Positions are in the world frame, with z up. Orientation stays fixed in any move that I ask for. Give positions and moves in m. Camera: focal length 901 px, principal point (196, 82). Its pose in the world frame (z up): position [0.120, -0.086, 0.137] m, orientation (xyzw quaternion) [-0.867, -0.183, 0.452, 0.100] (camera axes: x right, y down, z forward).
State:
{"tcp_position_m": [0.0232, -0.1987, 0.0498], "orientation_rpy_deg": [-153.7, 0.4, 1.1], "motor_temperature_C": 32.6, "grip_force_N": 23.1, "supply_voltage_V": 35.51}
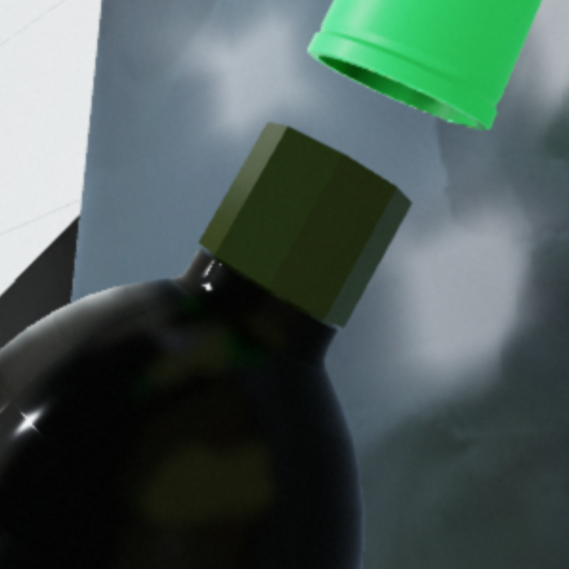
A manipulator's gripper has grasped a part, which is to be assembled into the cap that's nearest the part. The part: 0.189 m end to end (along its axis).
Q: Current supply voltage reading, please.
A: 35.51 V
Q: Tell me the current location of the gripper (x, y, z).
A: [0.0232, -0.1987, 0.0498]
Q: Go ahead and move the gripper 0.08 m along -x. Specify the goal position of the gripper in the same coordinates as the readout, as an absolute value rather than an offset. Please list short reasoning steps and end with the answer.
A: Now at [0.0232, -0.1987, 0.0498]
Move by [-0.0800, 0.0000, 0.0000]
x: 0.0232 - 0.0800 = -0.0568
y: -0.1987 + 0.0000 = -0.1987
z: 0.0498 + 0.0000 = 0.0498
=> [-0.0568, -0.1987, 0.0498]
